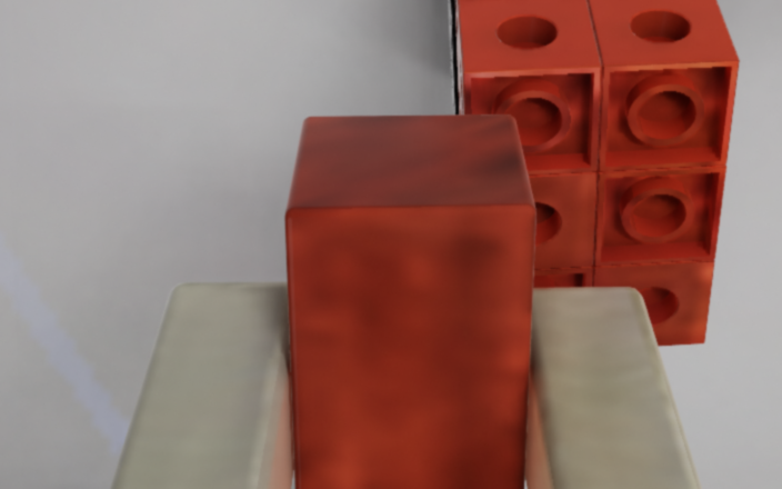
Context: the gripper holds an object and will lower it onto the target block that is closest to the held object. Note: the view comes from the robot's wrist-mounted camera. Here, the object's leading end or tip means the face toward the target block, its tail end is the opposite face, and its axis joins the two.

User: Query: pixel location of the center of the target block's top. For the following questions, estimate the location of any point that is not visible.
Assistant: [595, 221]
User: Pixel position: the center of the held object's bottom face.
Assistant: [409, 311]
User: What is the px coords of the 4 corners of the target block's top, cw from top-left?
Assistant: [460, 70], [742, 57], [706, 346], [470, 359]
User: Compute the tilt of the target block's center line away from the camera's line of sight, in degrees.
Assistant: 42
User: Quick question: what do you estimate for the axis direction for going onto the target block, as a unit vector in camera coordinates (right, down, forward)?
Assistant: [-0.08, -0.61, 0.79]
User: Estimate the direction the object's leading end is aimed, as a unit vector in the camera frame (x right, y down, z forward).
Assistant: [-0.09, -0.38, 0.92]
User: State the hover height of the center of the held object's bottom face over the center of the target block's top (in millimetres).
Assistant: 15.2
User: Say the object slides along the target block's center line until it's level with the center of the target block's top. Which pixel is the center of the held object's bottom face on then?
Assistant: [408, 239]
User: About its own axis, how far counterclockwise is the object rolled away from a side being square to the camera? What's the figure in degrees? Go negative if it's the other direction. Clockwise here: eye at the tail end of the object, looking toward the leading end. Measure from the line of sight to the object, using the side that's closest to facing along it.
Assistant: -1
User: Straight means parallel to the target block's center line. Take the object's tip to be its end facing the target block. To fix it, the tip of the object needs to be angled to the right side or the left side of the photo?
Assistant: It needs to be angled to the right side.
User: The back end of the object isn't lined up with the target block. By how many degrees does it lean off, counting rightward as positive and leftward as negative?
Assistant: +2°
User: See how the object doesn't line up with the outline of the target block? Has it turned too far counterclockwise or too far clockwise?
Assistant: clockwise
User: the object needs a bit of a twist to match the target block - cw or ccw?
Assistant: ccw
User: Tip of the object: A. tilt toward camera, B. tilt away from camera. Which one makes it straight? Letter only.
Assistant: A
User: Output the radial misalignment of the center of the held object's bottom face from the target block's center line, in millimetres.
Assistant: 28.3
